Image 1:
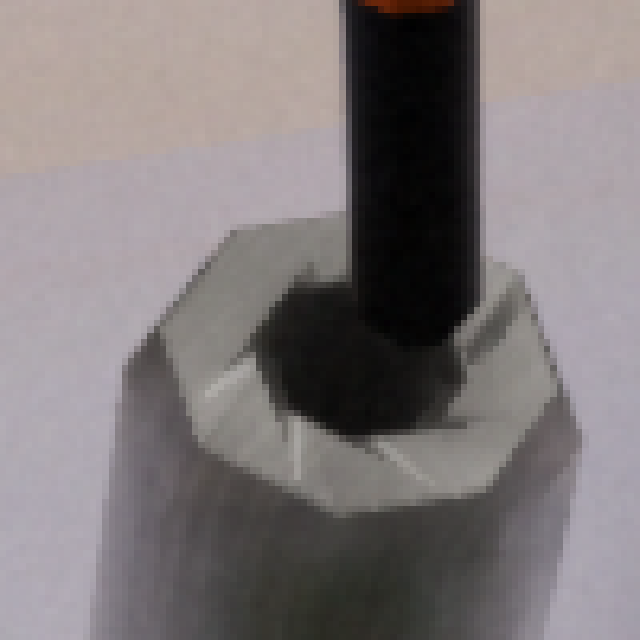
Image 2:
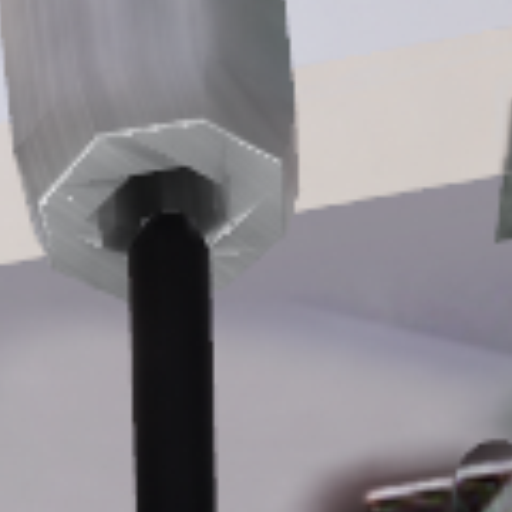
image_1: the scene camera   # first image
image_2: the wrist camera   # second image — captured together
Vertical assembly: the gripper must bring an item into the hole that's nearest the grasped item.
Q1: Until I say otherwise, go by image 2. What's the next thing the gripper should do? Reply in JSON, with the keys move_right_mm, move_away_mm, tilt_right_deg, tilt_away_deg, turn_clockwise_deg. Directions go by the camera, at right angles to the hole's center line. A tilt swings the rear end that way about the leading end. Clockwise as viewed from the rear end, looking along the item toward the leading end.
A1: {"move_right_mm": -0.2, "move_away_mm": 2.9, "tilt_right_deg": 5, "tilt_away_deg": -6, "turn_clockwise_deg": 0}
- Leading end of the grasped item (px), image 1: [416, 327]
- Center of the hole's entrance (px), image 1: [361, 357]
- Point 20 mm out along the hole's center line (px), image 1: [401, 117]
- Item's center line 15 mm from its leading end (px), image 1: [412, 135]
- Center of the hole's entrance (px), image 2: [164, 219]
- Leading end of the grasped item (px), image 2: [168, 222]
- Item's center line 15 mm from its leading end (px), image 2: [173, 412]
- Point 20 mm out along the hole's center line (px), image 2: [189, 451]
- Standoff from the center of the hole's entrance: 2.3 mm
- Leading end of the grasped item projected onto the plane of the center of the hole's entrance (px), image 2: [165, 195]
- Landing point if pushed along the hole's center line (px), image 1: [412, 354]
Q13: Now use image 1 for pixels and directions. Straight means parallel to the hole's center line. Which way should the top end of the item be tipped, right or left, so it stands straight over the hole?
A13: It should be tipped right.
